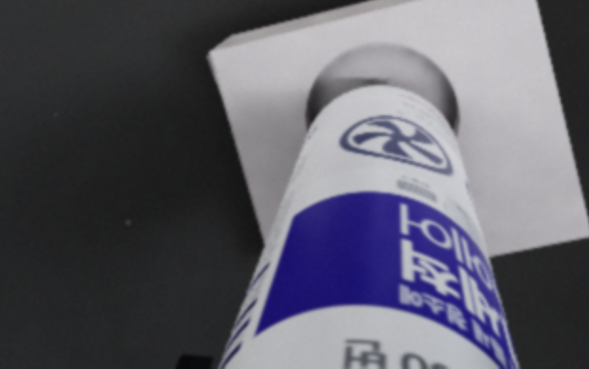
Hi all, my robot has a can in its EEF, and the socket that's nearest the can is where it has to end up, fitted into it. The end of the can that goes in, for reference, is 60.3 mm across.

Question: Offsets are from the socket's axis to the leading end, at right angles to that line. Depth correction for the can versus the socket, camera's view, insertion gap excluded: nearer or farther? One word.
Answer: nearer
